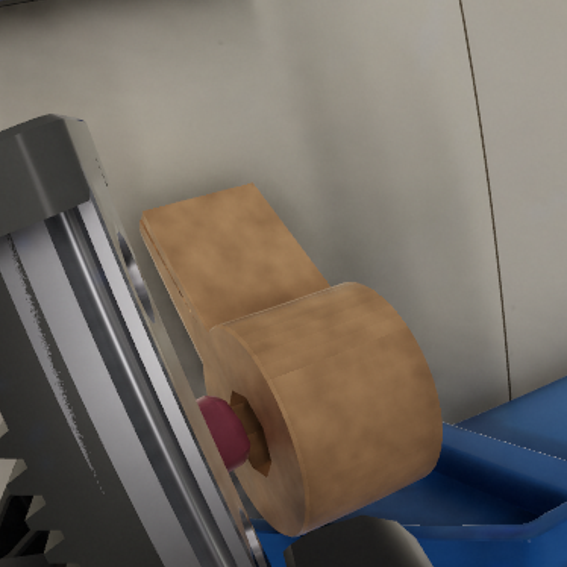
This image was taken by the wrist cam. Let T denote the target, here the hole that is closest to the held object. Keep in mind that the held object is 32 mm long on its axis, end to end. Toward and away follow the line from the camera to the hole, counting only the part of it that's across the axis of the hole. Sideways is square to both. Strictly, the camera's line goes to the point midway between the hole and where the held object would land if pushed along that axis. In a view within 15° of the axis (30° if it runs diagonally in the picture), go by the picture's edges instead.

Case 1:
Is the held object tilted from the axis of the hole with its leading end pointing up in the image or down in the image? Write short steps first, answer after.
Leading end at (232, 425)
10 mm back along its center line: (184, 451)
If it were straight, that would be at (180, 443)
The difference has a component of 8.9 px down in the image
At about 5.71 px/mm, that's 8.9 / 5.71 = 1.6 mm
Its rear end leans asin(1.6 / 10) = 9° that way, so its leading end points up in the image
=> Up
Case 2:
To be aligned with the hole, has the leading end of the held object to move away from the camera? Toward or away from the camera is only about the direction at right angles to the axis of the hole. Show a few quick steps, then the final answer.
Leading end at (232, 425), hole at (249, 433)
Gap along the axis ≈ 2.7 mm
Pushed straight in, it lands at (246, 419)
Its miss has a component of 2.4 px towards the camera
Scale that way ≈ 1.65 px/mm
Offset = 2.4 / 1.65 = 1.5 mm
=> Yes
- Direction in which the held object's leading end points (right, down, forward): [0.83, -0.35, 0.44]
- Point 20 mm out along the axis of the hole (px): (144, 471)
